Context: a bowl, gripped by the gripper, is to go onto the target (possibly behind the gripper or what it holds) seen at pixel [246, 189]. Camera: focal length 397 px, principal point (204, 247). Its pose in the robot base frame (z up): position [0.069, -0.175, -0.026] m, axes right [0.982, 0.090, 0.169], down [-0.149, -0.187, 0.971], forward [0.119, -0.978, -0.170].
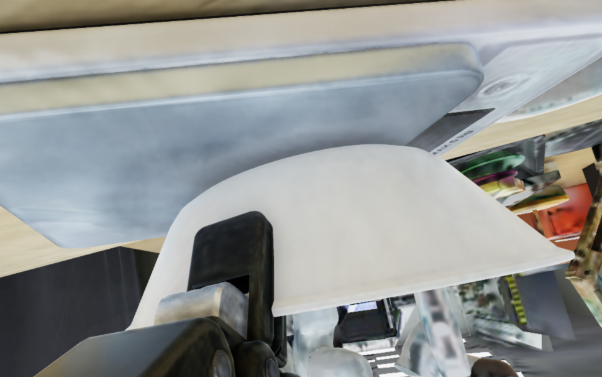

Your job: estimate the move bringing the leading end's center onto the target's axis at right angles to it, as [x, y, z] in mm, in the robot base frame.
[-20.6, -0.6, 0.0]

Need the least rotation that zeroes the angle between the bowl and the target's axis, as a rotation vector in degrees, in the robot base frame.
[-1, -1, 0]

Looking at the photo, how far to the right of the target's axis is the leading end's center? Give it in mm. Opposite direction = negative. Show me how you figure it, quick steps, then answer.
Leading end at (294, 188), target at (246, 189)
Gap along the axis ≈ 2.6 mm
Pushed straight on, it lands at (293, 182)
Its miss has a component of 47.2 px to the right
Scale that way ≈ 2.39 px/mm
Offset = 47.2 / 2.39 = 19.7 mm
=> 19.7

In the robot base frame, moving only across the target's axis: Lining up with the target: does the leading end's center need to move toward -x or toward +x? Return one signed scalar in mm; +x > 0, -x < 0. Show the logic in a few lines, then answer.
Move to the right ≈ -19.8 mm, along [0.95, 0.31, 0.00]
Move further from the camera ≈ -5.8 mm, along [0.31, -0.95, 0.00]
x: -19.8 × 0.95 + -5.8 × 0.31 = -20.6 mm
=> -20.6

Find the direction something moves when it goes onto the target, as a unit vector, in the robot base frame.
[0.00, 0.00, -1.00]

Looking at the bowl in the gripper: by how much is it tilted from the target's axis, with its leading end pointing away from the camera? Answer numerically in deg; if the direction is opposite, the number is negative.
-1

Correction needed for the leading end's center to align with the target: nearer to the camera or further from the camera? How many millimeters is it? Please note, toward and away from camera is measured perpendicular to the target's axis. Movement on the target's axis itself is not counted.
nearer, 5.8 mm

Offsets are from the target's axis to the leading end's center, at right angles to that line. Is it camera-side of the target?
No.
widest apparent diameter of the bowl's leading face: 229 px
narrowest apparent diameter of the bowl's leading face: 57 px
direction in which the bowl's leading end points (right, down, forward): [-0.18, -0.97, 0.15]
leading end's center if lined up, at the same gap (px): (247, 195)
